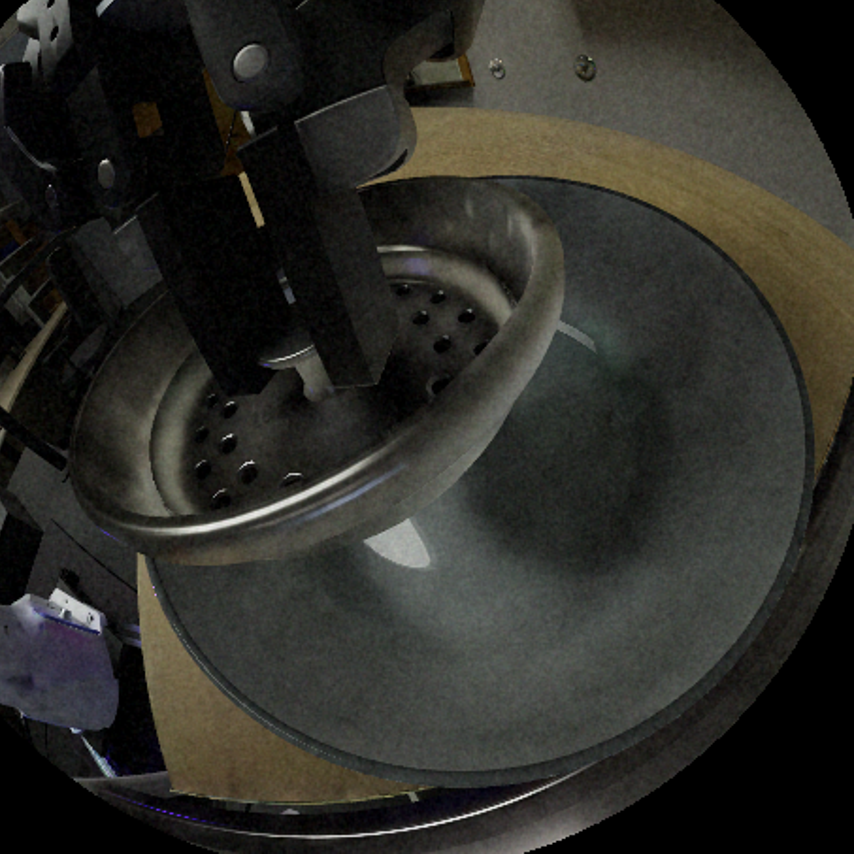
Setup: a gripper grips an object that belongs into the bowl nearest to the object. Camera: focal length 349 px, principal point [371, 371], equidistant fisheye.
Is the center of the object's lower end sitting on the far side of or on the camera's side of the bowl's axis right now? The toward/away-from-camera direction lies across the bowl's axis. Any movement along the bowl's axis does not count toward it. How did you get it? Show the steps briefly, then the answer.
Lower end at [327, 382], bowl at [440, 312]
Gap along the axis ≈ 6.5 mm
Pushed straight in, it lands at [340, 402]
Its miss has a component of 45.0 px towards the camera
Scale that way ≈ 3.3 px/mm
Offset = 45.0 / 3.3 = 13.6 mm
Answer: camera's side

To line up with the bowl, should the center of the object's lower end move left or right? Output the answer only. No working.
right

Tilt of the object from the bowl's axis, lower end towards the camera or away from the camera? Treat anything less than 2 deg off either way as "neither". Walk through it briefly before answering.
If it were straight, the object would be seen about 47° from end-on
It's seen about 52° from end-on
Its upper end leans 52 - 47 = 5° away from the camera, so its lower end points towards the camera
Answer: towards

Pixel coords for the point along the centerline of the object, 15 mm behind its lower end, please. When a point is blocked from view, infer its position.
[290, 320]

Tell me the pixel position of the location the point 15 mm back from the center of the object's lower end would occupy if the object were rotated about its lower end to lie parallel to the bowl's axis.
[289, 325]
